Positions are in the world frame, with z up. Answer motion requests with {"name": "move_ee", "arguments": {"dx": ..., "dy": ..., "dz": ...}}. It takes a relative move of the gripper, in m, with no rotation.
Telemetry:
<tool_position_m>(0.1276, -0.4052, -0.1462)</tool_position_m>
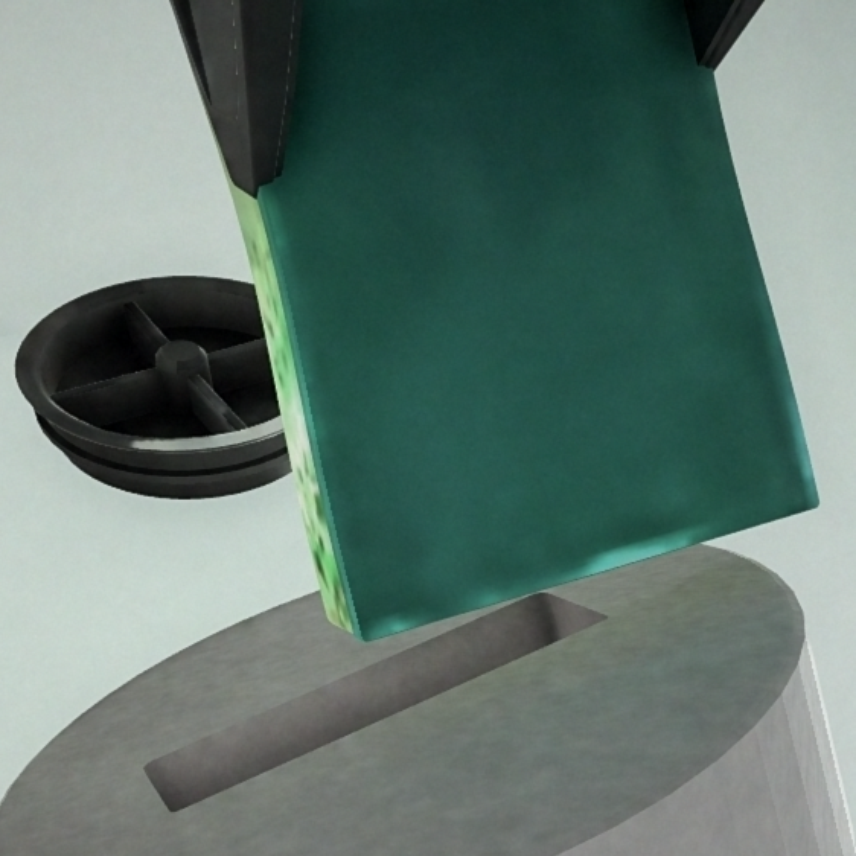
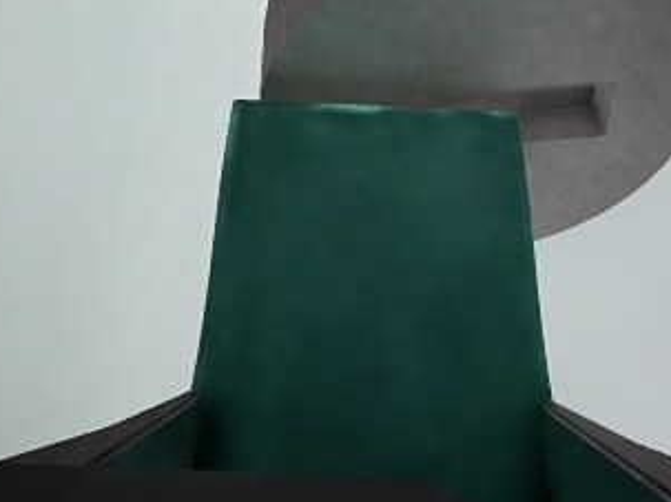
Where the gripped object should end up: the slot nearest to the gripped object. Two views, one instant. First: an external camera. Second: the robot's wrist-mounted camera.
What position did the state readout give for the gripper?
(0.1276, -0.4052, -0.1462)

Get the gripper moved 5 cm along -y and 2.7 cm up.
{"name": "move_ee", "arguments": {"dx": 0.0000, "dy": -0.0500, "dz": 0.0270}}
